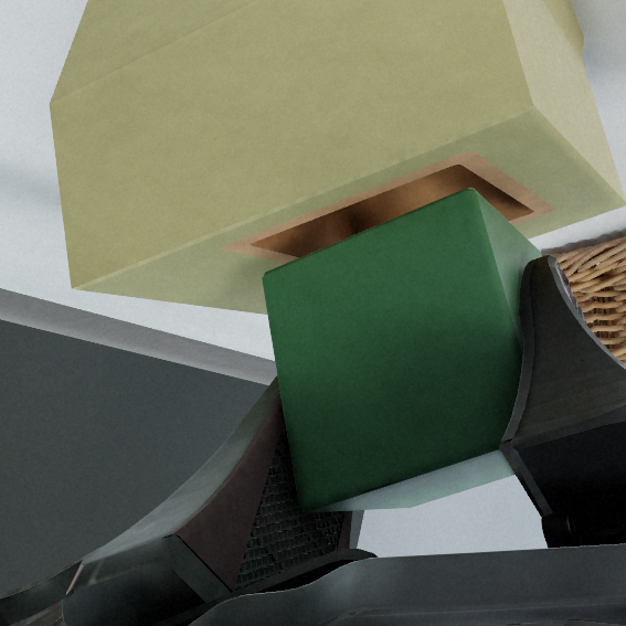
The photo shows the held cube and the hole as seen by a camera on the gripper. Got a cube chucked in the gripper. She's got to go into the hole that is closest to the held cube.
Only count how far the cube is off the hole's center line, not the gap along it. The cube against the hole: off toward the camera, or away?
toward the camera

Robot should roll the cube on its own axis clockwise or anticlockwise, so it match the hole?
anticlockwise

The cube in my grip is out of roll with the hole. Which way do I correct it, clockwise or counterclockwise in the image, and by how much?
Counterclockwise, by 3°.

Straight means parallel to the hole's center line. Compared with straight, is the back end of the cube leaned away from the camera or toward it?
Toward the camera

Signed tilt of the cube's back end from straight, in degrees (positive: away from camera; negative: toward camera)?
-7°
